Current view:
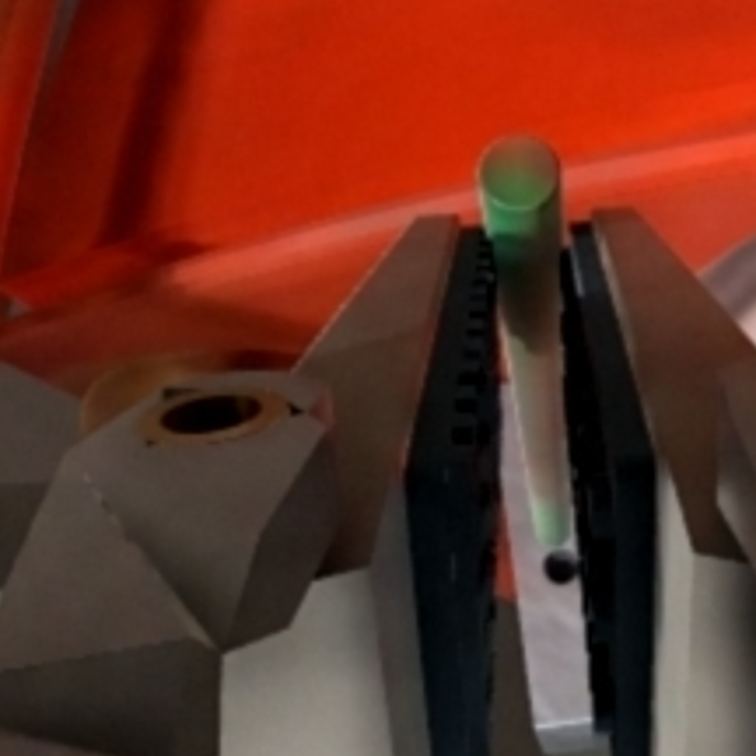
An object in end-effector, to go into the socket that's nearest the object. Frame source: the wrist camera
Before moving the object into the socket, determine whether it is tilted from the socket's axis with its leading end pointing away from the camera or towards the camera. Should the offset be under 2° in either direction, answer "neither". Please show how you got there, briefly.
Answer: Leading end at [552, 530]
50 mm back along its center line: [545, 455]
If it were straight, that would be at [543, 430]
The difference has a component of 24.9 px towards the camera
At about 6.45 px/mm, that's 24.9 / 6.45 = 3.9 mm
Its tail end leans asin(3.9 / 50) = 4° that way, so its leading end points away from the camera
Answer: away
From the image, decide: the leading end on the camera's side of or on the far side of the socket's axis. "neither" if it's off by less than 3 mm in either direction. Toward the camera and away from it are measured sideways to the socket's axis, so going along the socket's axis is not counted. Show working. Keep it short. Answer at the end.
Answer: Leading end at [552, 530], socket at [561, 567]
Gap along the axis ≈ 25.4 mm
Pushed straight in, it lands at [556, 565]
Its miss has a component of 2.3 px away from the camera
Scale that way ≈ 4.66 px/mm
Offset = 2.3 / 4.66 = 0.5 mm
Answer: neither
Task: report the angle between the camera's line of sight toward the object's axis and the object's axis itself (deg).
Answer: 12
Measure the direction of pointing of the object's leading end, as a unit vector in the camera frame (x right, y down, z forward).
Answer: [0.04, 0.22, 0.97]
